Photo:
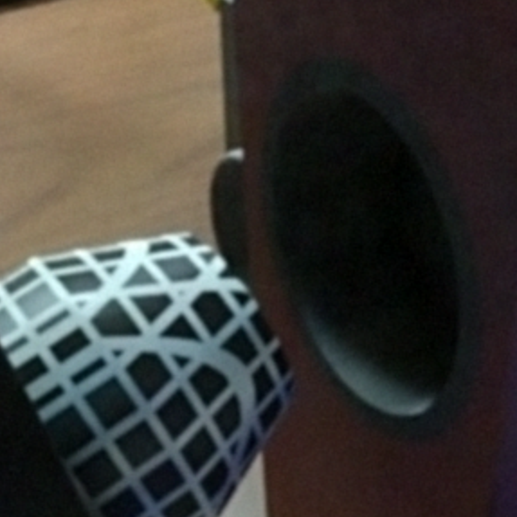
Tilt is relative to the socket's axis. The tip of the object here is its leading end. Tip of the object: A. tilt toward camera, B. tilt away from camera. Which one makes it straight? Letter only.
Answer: B

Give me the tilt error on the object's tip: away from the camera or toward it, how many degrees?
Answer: Toward the camera, 8°

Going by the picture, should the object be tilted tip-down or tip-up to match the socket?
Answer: tip-down

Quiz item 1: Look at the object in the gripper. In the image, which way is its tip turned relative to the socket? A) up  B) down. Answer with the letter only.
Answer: A

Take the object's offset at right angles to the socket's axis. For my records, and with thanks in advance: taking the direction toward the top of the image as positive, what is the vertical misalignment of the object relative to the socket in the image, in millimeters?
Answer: -3 mm

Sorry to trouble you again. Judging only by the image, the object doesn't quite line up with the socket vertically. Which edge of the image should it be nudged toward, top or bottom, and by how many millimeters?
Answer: Top, 3 mm
